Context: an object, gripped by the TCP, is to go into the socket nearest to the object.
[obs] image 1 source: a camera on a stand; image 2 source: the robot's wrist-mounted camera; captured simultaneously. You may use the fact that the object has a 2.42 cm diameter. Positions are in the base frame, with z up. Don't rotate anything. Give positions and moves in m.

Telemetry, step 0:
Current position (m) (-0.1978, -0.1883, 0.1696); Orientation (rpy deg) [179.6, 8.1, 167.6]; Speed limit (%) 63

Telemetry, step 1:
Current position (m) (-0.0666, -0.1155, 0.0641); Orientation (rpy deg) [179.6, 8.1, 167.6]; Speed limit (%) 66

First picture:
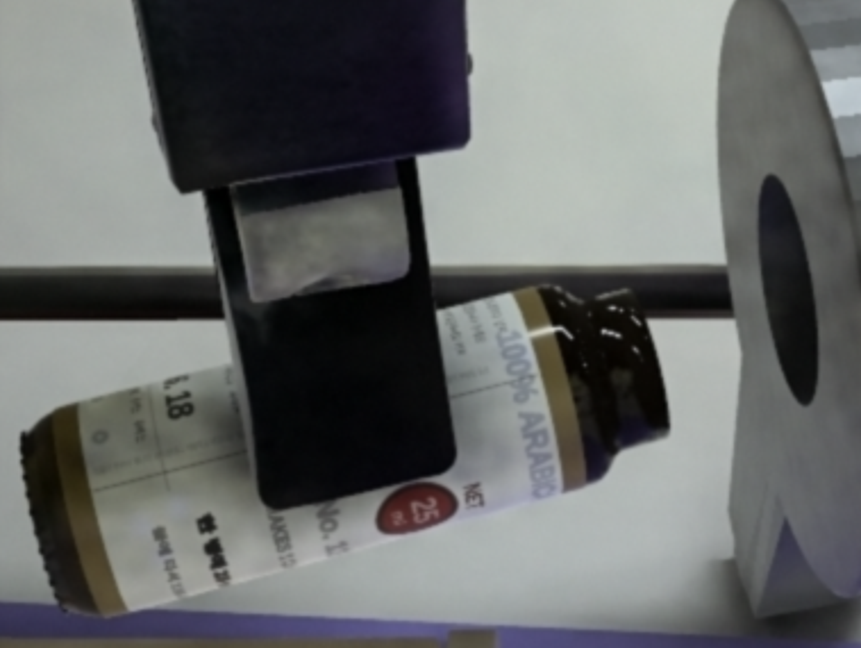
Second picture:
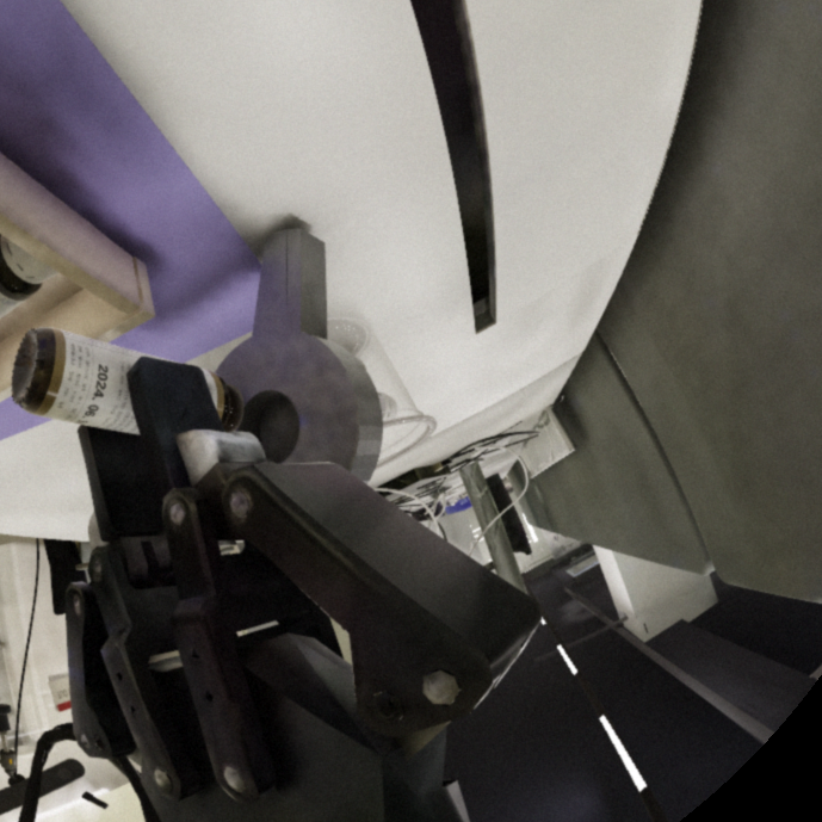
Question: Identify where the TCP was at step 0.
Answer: (-0.1978, -0.1883, 0.1696)
